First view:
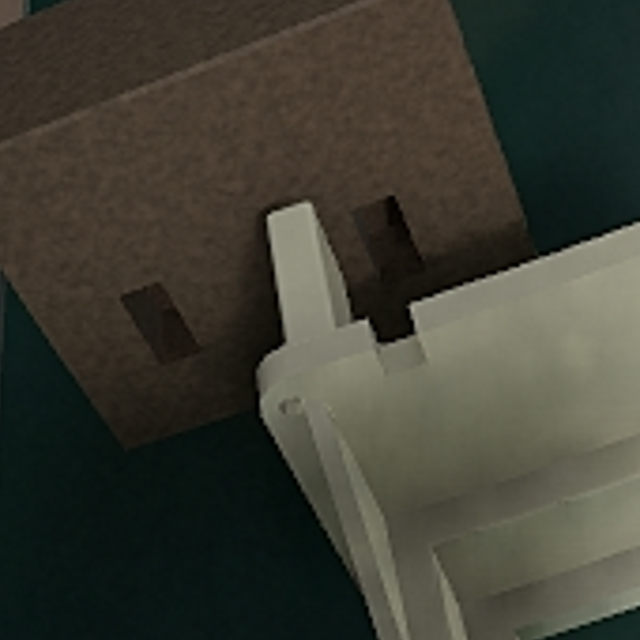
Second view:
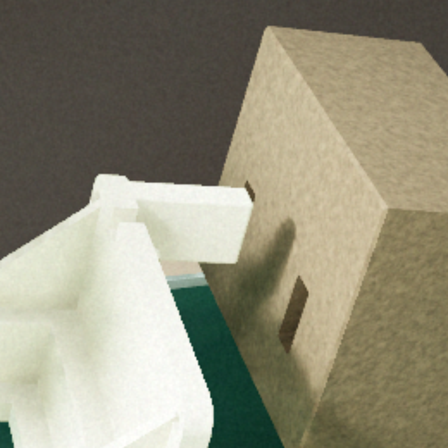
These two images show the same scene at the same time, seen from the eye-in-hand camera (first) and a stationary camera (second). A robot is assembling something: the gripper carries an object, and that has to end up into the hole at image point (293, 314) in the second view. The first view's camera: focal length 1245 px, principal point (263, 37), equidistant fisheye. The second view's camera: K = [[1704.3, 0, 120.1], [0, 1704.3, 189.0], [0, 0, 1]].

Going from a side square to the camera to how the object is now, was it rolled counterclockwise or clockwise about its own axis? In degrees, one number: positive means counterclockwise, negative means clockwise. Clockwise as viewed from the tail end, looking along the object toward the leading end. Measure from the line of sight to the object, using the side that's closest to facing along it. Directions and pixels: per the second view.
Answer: -34

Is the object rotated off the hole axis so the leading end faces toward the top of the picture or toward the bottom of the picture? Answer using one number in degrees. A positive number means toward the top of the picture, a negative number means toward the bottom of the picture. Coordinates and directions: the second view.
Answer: 1

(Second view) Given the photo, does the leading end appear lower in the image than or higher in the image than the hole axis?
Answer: Higher

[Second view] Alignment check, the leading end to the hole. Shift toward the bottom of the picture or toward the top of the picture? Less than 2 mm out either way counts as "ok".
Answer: Down

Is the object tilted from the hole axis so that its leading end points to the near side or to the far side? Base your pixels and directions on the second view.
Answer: Near side

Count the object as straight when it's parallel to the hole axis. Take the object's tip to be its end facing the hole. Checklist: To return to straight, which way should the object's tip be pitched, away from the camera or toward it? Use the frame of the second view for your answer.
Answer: The tip should be pitched 2° away from the camera.
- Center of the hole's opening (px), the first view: (388, 241)
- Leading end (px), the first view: (304, 245)
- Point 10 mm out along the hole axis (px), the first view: (404, 295)
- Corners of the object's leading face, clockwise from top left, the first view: (264, 212), (309, 197), (343, 277), (300, 291)
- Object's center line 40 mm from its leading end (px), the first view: (361, 545)
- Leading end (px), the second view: (241, 226)
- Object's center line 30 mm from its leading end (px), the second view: (62, 217)
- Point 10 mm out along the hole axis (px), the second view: (236, 311)
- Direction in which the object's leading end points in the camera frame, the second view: [0.96, 0.06, 0.28]
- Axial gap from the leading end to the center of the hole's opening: 9.9 mm
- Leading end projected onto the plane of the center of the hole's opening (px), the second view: (297, 230)
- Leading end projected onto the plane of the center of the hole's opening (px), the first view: (294, 193)

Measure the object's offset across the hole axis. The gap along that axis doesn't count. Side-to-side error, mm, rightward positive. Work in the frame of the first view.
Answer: -9.2 mm

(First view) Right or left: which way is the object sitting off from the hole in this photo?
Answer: left
